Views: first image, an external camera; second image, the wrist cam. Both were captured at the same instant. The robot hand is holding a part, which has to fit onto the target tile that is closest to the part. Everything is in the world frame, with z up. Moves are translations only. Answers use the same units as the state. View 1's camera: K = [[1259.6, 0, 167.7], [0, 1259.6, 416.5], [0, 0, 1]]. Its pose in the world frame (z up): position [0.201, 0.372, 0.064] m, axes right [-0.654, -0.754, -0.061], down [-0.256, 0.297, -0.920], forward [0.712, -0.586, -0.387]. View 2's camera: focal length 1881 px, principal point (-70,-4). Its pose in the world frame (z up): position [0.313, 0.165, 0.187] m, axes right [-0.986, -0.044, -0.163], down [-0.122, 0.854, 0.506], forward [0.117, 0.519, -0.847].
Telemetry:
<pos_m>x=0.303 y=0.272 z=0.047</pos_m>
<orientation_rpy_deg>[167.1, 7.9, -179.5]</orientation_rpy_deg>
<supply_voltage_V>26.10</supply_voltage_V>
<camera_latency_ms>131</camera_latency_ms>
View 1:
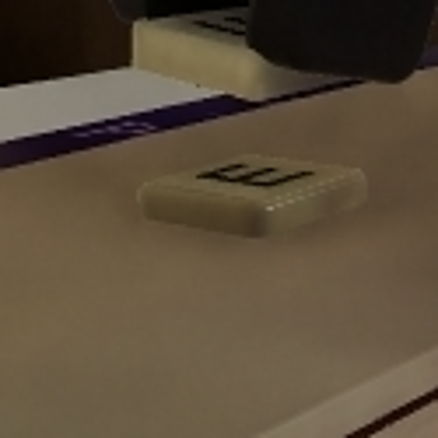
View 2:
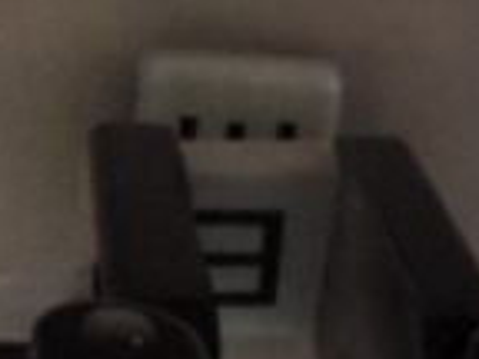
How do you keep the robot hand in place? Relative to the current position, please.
x=0.000 y=0.000 z=0.000
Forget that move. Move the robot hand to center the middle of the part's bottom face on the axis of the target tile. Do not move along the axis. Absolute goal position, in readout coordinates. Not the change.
x=0.303 y=0.272 z=0.047
